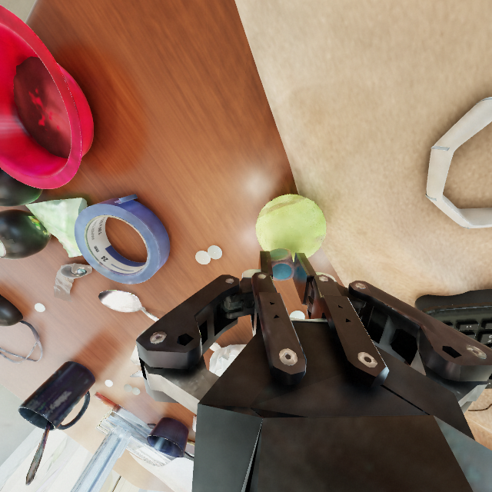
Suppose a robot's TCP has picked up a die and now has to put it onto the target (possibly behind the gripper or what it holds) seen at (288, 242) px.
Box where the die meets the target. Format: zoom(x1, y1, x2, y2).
zoom(230, 210, 330, 310)
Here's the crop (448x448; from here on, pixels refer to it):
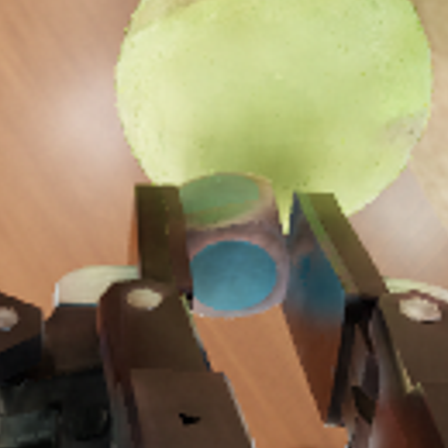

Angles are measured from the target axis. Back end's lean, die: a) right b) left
a

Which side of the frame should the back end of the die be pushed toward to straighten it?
Left

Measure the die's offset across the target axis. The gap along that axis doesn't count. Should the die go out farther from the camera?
No

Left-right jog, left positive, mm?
-5.3 mm

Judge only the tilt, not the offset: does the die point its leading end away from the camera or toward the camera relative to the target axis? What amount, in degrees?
3° away

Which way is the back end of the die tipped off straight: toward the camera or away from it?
The back end is tipped toward the camera.
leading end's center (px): (221, 214)
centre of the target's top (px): (261, 145)
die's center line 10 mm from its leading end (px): (227, 241)
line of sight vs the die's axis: 28°
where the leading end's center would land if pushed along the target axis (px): (223, 200)
